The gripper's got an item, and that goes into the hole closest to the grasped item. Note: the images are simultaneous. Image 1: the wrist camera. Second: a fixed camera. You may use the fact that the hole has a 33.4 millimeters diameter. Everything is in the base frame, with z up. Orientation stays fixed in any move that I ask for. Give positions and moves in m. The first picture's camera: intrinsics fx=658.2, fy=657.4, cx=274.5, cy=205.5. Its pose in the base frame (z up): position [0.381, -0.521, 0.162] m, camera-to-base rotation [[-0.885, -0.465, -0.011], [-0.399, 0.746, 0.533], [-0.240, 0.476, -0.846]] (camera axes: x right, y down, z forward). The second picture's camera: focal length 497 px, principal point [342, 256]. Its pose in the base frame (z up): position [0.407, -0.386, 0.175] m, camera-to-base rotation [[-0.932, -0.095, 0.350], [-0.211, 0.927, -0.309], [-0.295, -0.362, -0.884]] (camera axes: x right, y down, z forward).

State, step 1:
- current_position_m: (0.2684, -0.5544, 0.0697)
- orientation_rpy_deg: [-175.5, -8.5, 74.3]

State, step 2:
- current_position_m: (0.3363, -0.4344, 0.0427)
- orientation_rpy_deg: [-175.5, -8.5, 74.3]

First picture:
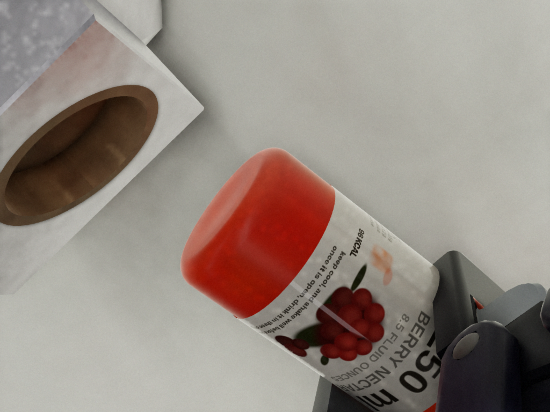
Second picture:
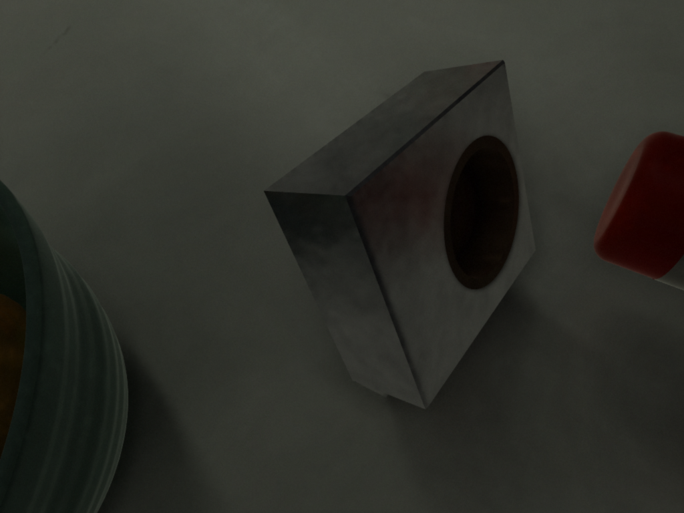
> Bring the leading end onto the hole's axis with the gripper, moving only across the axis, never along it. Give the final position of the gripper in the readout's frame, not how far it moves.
(0.3412, -0.4229, 0.0502)
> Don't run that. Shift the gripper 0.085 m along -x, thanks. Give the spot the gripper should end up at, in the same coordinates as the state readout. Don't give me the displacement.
(0.2513, -0.4344, 0.0427)
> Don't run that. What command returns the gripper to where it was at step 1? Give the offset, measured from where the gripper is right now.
(-0.0679, -0.1200, 0.0270)
